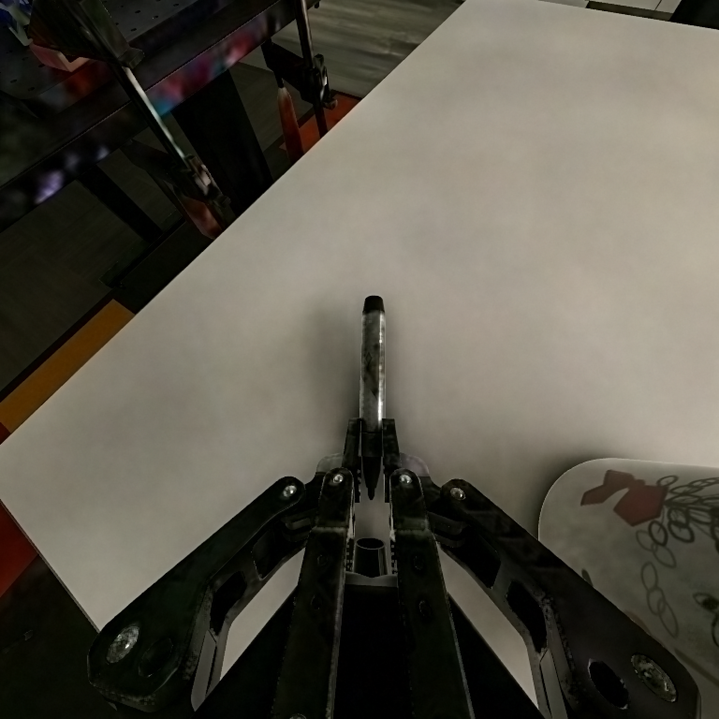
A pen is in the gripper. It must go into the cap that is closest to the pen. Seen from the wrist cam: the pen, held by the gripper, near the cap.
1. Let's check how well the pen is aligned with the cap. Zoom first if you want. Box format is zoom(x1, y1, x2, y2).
zoom(270, 430, 430, 590)
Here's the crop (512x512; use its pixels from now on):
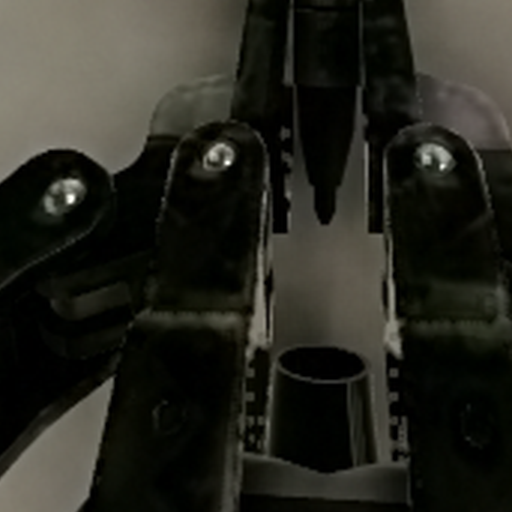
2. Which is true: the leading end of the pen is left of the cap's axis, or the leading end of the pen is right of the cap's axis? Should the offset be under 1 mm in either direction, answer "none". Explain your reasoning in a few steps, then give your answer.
Leading end at [324, 225], cap at [321, 362]
Gap along the axis ≈ 18.2 mm
Pushed straight in, it lands at [322, 351]
Its miss has a component of 0.1 px right
Scale that way ≈ 6.2 px/mm
Offset = 0.1 / 6.2 = 0.0 mm
So: none
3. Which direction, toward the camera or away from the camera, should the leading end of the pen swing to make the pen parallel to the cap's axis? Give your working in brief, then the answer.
If it were straight, the pen would be seen about 79° from end-on
It's seen about 72° from end-on
Its rear end leans 79 - 72 = 7° toward the camera, so its leading end points away from the camera
So: Toward
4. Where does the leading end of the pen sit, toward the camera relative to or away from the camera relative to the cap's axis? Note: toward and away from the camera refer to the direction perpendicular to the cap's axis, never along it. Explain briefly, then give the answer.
Leading end at [324, 225], cap at [321, 362]
Gap along the axis ≈ 18.2 mm
Pushed straight in, it lands at [322, 351]
Its miss has a component of 10.6 px away from the camera
Scale that way ≈ 2.36 px/mm
Offset = 10.6 / 2.36 = 4.5 mm
So: Away
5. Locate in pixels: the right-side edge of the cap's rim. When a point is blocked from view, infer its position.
[365, 365]
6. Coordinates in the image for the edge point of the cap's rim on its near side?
[321, 380]
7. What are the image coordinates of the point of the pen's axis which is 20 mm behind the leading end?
[326, 101]
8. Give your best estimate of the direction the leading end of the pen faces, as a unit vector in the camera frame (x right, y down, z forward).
[-0.03, 0.98, -0.22]
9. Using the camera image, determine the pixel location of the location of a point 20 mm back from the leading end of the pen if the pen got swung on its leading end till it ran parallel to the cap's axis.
[327, 100]
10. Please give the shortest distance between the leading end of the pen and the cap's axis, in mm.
4.5
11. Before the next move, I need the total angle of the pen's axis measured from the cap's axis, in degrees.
8
